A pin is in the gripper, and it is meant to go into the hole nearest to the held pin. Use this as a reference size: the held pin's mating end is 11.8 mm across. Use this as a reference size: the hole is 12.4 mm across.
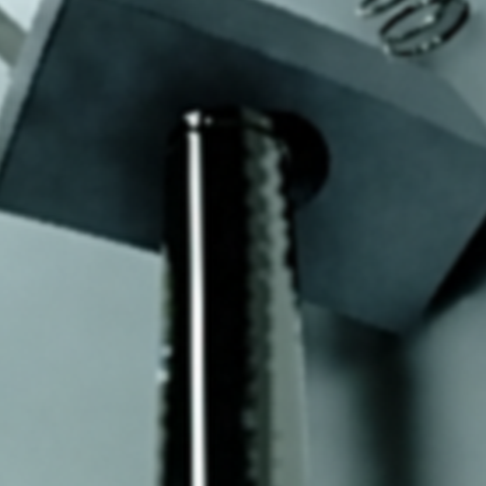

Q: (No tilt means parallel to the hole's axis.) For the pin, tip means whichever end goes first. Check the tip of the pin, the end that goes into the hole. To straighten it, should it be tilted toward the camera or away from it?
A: Away from it
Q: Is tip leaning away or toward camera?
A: toward
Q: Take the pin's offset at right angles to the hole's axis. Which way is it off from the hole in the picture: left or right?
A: Left
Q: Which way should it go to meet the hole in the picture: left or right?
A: Right
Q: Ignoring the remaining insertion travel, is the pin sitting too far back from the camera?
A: No.
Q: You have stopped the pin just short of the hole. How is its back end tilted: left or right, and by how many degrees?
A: Left, 12°
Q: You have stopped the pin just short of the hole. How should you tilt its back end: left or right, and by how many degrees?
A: Right, 12°
